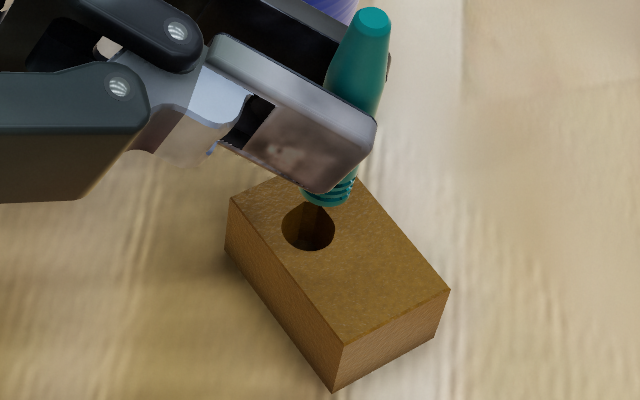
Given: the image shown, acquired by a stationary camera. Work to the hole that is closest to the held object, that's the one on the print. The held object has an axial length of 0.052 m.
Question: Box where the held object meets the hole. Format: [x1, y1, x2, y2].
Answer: [180, 10, 510, 340]
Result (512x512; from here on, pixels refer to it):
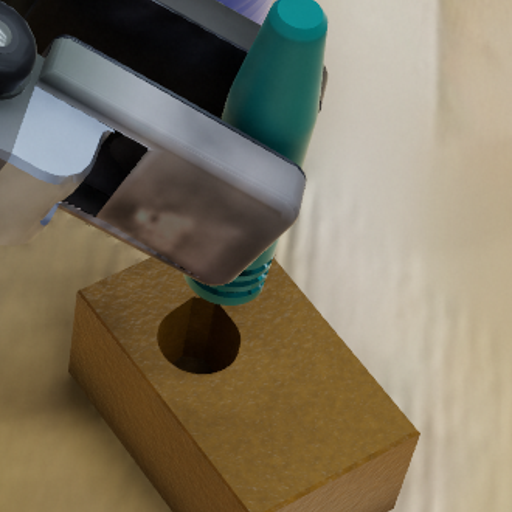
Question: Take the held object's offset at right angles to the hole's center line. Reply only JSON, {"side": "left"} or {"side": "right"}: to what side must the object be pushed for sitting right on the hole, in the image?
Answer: {"side": "left"}
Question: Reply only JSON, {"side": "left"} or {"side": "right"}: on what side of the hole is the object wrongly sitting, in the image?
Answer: {"side": "right"}
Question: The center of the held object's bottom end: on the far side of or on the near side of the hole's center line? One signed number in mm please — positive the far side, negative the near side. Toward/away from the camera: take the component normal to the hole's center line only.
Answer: -7.2
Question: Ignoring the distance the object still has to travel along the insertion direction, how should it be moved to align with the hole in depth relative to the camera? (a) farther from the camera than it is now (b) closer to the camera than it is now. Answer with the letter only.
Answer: a
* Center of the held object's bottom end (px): (224, 269)
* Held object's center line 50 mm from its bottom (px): (298, 20)
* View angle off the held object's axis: 38 deg
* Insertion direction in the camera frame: [-0.12, 0.60, 0.79]
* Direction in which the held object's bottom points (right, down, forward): [-0.18, 0.59, 0.79]
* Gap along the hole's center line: 25.8 mm
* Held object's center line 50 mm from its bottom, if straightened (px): (275, 14)
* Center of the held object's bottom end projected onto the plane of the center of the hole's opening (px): (203, 375)
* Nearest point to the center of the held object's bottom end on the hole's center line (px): (220, 227)
